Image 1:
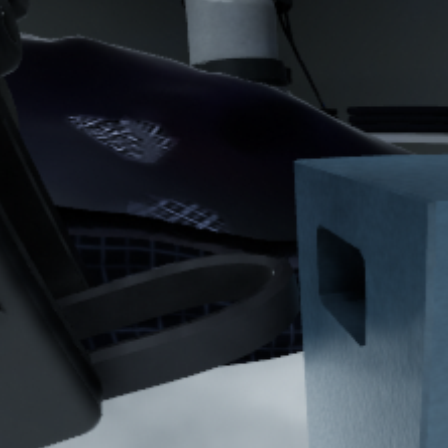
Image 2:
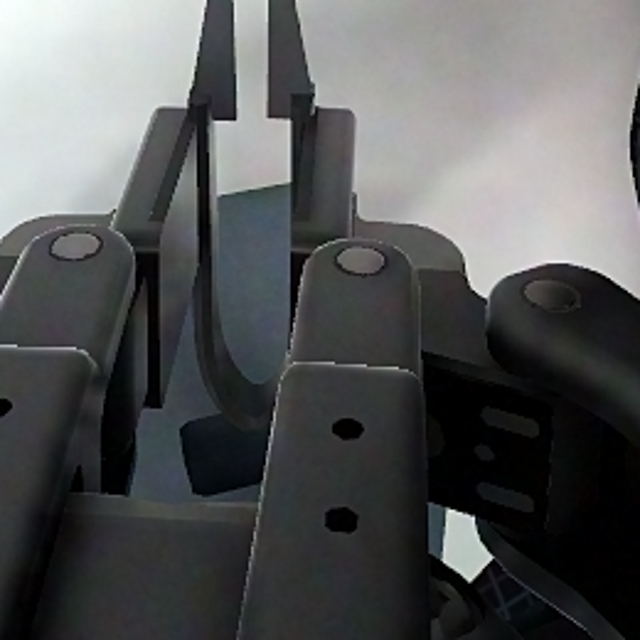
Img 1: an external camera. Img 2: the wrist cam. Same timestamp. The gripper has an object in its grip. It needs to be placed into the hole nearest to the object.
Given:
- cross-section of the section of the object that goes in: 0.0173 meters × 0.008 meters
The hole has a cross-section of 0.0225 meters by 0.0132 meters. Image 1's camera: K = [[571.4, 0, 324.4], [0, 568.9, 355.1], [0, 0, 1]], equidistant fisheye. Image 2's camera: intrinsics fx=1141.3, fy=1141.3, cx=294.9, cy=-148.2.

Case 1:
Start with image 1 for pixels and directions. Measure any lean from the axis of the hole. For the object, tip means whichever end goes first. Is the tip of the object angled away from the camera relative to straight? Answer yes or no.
no

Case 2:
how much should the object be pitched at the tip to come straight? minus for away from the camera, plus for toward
-4°

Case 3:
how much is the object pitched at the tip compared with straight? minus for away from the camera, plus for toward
+4°

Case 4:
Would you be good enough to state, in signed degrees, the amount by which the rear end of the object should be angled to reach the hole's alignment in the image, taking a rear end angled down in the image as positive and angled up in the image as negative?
-8°
